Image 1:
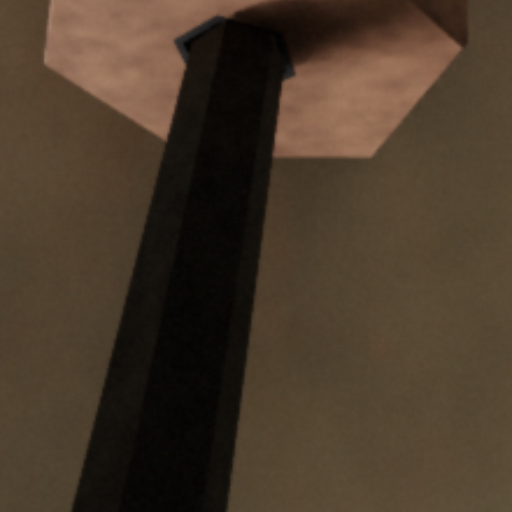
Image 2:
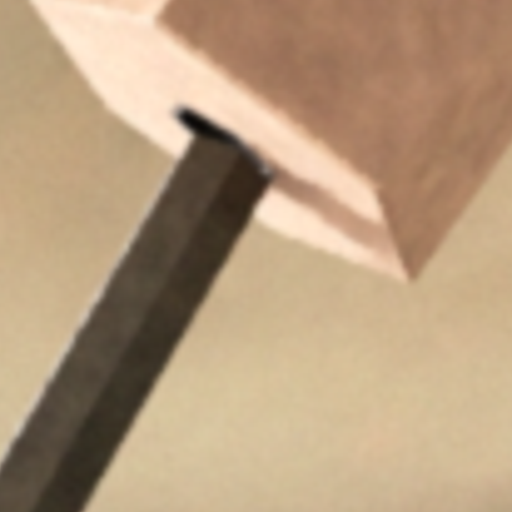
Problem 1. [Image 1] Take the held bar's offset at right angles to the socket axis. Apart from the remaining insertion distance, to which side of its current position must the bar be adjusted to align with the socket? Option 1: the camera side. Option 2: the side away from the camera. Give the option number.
2
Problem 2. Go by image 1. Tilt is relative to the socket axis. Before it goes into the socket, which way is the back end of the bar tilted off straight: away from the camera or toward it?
The back end is tilted 10° toward the camera.
